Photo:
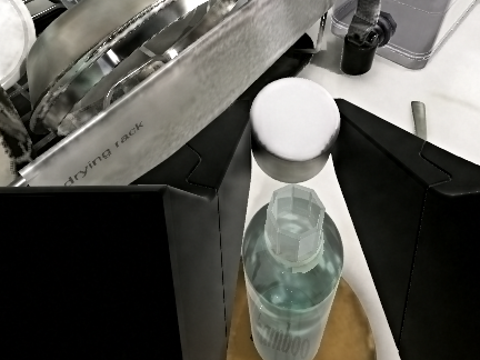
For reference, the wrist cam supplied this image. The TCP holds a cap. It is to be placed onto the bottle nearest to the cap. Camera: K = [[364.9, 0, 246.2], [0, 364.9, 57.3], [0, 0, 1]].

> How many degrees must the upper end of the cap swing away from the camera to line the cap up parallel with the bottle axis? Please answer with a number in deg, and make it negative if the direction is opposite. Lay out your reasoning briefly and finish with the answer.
Bottom at (290, 143)
20 mm back along its center line: (294, 117)
If it were straight, that would be at (292, 97)
The difference has a component of 17.0 px towards the camera
At about 2.97 px/mm, that's 17.0 / 2.97 = 5.7 mm
Its upper end leans asin(5.7 / 20) = 17° that way, so its bottom points away from the camera
Answer: 17
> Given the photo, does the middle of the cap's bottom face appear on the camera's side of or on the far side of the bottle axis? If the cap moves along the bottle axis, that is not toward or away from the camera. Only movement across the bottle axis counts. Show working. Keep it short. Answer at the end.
Bottom at (290, 143), bottle at (296, 209)
Gap along the axis ≈ 19.0 mm
Pushed straight on, it lands at (288, 178)
Its miss has a component of 30.2 px away from the camera
Scale that way ≈ 2.92 px/mm
Offset = 30.2 / 2.92 = 10.3 mm
Answer: Far side
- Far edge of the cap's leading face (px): (293, 108)
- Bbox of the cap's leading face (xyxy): [251, 108, 329, 183]
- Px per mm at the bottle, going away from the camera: 3.1
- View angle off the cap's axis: 19°
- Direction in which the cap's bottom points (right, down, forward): [0.05, 0.53, 0.85]
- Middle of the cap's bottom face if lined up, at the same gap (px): (299, 176)
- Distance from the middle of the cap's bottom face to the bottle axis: 10.8 mm
